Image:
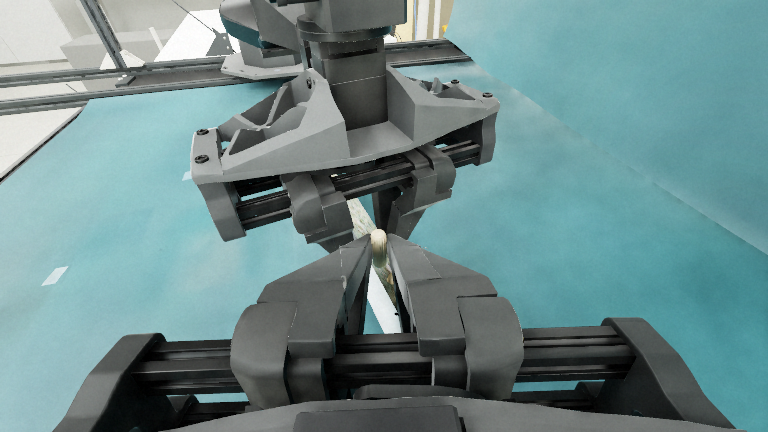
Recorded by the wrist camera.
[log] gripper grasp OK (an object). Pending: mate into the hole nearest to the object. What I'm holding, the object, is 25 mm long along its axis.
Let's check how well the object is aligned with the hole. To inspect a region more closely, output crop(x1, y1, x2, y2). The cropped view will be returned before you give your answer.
crop(330, 200, 430, 300)
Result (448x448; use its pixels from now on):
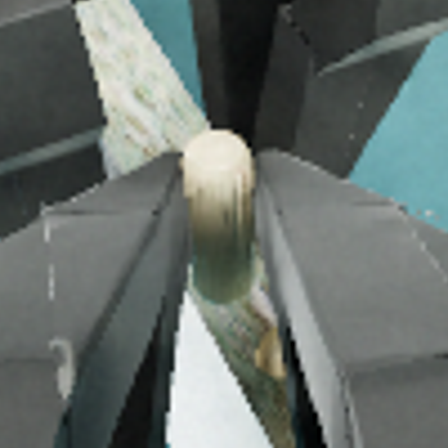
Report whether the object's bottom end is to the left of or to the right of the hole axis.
Left
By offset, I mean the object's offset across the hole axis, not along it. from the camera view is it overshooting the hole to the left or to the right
to the left
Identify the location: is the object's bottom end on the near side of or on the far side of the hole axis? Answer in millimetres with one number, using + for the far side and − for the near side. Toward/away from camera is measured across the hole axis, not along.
2.4
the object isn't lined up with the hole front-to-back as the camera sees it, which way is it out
back, away from the camera
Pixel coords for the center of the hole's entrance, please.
(286, 351)
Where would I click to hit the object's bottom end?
(223, 287)
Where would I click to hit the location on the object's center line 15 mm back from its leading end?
(219, 205)
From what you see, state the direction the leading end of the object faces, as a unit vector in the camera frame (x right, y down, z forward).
[0.03, 0.74, 0.67]
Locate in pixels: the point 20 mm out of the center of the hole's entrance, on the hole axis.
(286, 246)
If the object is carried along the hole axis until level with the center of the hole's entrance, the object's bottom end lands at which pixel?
(226, 337)
